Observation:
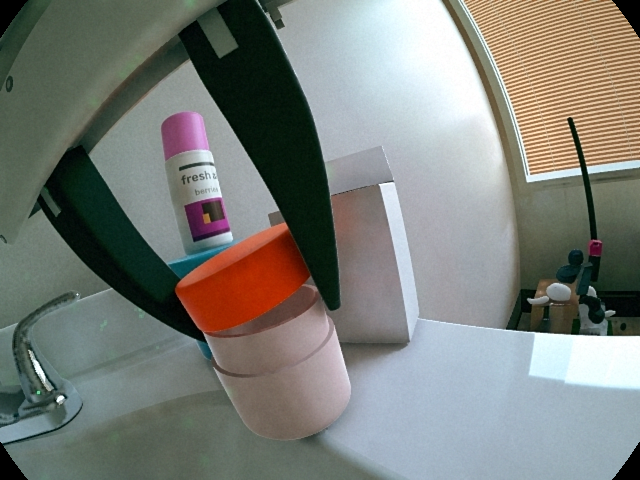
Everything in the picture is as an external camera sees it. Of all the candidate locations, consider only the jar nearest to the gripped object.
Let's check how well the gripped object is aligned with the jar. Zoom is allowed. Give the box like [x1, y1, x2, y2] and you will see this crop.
[140, 190, 350, 400]
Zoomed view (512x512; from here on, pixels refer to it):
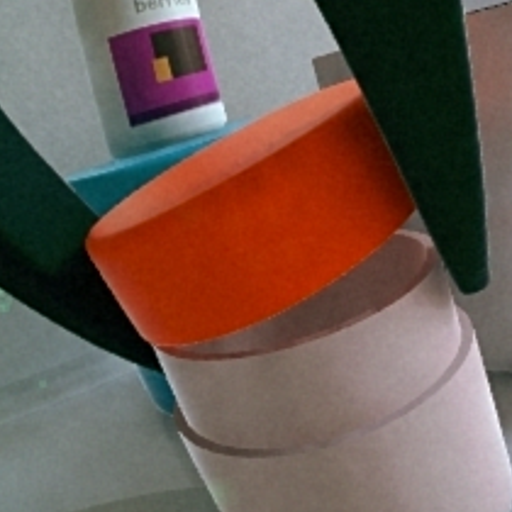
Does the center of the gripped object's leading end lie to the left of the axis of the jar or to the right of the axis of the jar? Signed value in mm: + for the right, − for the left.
0
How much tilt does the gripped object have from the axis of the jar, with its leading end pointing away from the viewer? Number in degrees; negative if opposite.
+2
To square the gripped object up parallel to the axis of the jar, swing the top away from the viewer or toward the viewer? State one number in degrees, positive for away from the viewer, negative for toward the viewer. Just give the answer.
+2
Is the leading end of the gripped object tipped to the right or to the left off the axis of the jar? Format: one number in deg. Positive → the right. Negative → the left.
+12
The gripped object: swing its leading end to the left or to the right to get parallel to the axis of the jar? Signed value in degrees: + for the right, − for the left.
-12
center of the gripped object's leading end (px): [280, 244]
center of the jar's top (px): [291, 285]
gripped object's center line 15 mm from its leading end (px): [235, 165]
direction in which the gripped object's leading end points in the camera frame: [0.42, 0.88, 0.22]
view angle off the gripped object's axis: 74°
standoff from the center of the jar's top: 7 mm
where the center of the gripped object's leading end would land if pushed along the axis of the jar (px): [293, 282]
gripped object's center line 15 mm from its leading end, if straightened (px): [253, 157]
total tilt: 12°
